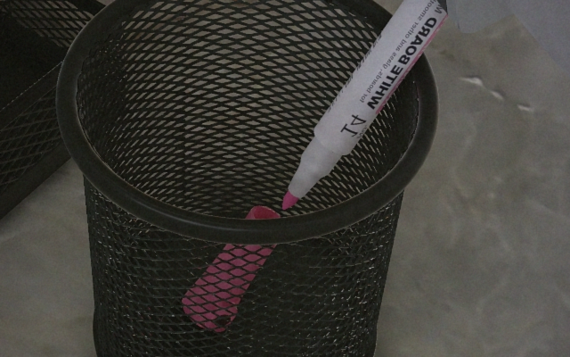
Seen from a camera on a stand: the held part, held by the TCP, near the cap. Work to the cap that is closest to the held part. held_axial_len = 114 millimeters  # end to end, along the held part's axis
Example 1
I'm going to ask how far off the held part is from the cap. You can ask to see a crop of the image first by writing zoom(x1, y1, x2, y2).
zoom(180, 120, 340, 280)
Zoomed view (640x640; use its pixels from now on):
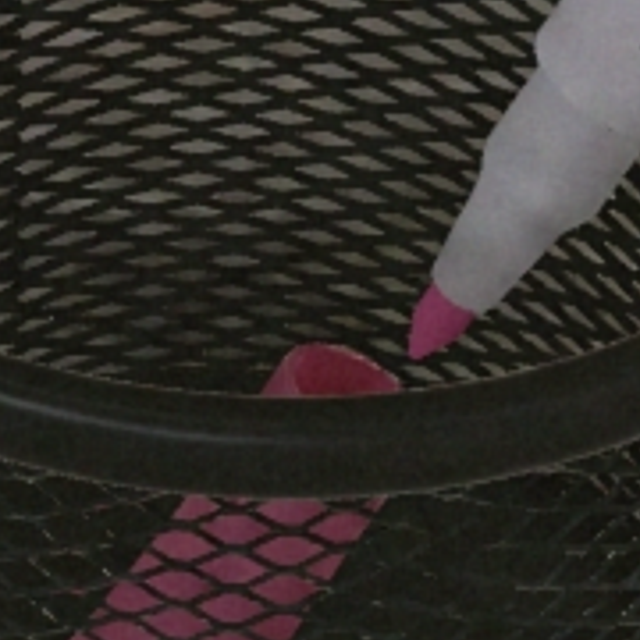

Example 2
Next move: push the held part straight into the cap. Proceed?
Yes. It's lined up and straight, so guide it straight in.

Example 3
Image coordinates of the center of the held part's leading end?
(413, 355)

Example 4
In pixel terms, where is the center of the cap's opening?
(355, 400)

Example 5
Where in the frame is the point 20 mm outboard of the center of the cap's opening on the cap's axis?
(511, 180)

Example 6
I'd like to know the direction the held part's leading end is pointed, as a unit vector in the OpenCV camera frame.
[-0.50, 0.72, 0.48]

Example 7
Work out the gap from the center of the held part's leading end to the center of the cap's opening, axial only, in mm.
4.9 mm

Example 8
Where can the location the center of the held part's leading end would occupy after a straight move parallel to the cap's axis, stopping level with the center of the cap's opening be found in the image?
(376, 407)

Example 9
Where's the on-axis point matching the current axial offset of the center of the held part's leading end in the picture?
(393, 347)
